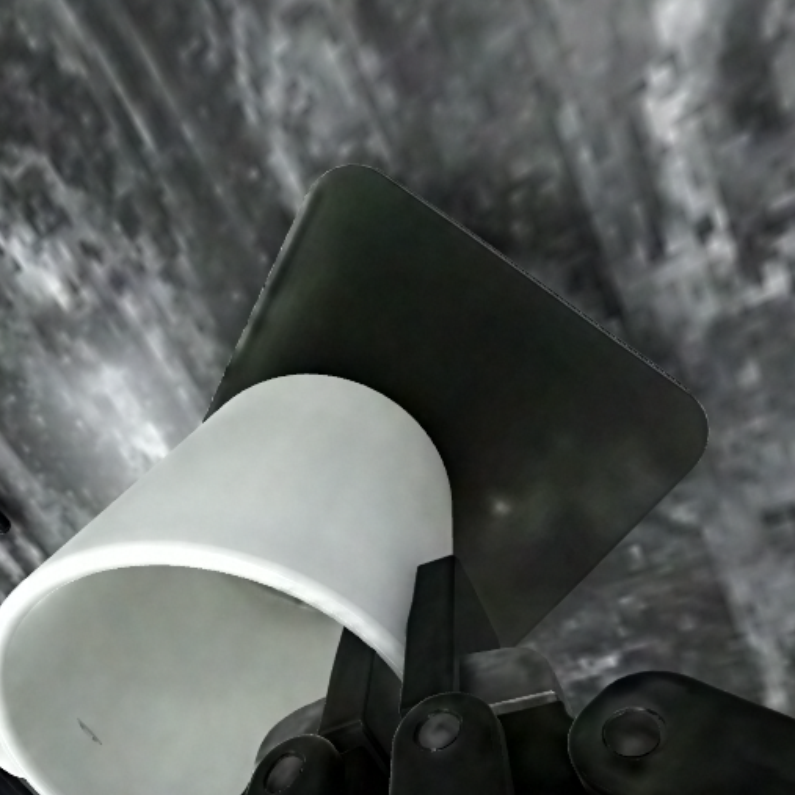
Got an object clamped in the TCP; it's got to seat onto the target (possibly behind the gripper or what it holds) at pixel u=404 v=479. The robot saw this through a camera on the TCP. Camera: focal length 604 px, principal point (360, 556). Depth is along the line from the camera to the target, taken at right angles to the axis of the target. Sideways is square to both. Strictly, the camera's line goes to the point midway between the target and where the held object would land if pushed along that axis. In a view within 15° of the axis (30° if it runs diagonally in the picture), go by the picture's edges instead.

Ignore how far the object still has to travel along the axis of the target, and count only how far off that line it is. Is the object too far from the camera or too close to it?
Too far from the camera, by 17.1 mm.
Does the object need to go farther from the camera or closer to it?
Closer to the camera, by 17.1 mm.
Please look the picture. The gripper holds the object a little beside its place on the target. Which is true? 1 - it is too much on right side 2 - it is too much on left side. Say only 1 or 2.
2
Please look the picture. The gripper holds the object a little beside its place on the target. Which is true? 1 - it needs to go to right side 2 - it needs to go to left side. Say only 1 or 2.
1
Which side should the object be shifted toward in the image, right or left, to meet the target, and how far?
Right, 18.2 mm
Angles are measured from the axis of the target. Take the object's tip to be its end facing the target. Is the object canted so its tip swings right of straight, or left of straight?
Left
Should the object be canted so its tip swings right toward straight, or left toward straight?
Right
